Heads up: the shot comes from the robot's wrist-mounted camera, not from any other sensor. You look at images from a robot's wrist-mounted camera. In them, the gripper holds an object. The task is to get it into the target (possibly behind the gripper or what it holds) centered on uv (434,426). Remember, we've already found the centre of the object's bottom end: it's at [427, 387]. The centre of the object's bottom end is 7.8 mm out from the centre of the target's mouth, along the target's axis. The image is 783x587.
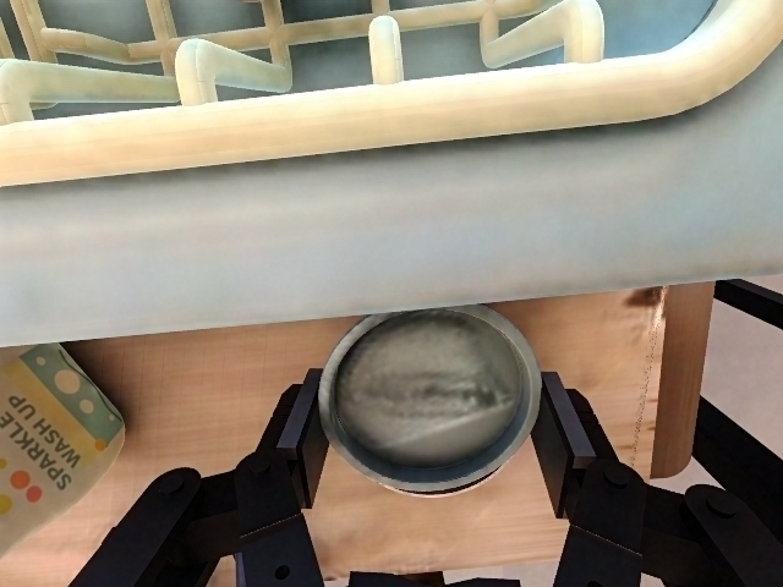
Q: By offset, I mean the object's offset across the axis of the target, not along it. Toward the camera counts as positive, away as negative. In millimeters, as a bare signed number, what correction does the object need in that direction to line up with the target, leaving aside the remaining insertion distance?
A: -20

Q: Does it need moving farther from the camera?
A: Yes.

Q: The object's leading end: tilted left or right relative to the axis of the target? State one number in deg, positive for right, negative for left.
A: -0.9
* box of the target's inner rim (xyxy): [348, 348, 521, 493]
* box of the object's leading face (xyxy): [337, 302, 518, 461]
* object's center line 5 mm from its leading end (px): [429, 396]
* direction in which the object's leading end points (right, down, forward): [-0.04, -0.34, 0.94]
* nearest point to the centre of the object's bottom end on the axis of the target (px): [437, 440]
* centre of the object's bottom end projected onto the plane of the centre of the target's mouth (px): [425, 375]
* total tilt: 1.4 degrees
